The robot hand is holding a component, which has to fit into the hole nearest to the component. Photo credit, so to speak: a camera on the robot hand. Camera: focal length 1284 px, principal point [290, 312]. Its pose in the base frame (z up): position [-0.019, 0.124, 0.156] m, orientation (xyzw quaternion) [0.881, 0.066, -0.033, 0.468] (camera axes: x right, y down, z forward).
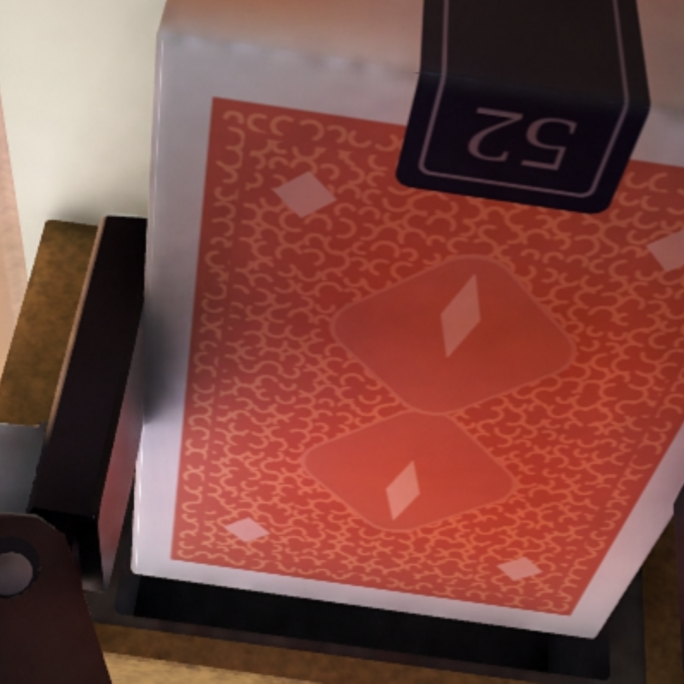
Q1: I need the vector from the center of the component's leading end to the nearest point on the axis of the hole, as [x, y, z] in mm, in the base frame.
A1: [0.6, 0.0, 1.8]

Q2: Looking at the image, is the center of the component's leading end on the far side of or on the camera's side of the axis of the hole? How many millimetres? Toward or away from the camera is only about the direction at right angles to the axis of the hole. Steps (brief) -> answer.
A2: Leading end at [367, 552], hole at [368, 571]
Gap along the axis ≈ 2.5 mm
Pushed straight in, it lands at [365, 559]
Its miss has a component of 10.2 px away from the camera
Scale that way ≈ 6.37 px/mm
Offset = 10.2 / 6.37 = 1.6 mm
So: far side, 1.6 mm

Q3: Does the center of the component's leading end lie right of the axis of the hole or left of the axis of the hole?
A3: left

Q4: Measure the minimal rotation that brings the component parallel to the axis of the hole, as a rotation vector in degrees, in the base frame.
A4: [8, 0, 1]

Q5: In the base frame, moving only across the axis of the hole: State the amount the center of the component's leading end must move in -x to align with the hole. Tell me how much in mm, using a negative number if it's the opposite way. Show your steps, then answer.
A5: Move right ≈ 1.0 mm, along [0.98, 0.00, 0.22]
Move away from the camera ≈ -1.6 mm, along [0.22, 0.00, -0.98]
x: 1.0 × 0.98 + -1.6 × 0.22 = 0.6 mm
So: -0.6

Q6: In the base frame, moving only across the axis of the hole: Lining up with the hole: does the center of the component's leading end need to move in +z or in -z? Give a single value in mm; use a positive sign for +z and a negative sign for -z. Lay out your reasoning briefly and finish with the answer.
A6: Move right ≈ 1.0 mm, along [0.98, 0.00, 0.22]
Move away from the camera ≈ -1.6 mm, along [0.22, 0.00, -0.98]
z: 1.0 × 0.22 + -1.6 × -0.98 = 1.8 mm
So: 1.8

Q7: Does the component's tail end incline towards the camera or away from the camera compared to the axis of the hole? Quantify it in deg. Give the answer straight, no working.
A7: away, 8 deg

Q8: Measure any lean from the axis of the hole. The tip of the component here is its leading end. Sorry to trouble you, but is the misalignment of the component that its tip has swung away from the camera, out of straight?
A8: No

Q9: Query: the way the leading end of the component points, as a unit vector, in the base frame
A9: [-0.01, -0.99, 0.14]
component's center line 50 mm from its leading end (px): [435, 326]
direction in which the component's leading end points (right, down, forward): [-0.11, 0.66, 0.74]
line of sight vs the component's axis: 32 deg
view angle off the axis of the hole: 24 deg
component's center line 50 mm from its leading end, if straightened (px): [428, 374]
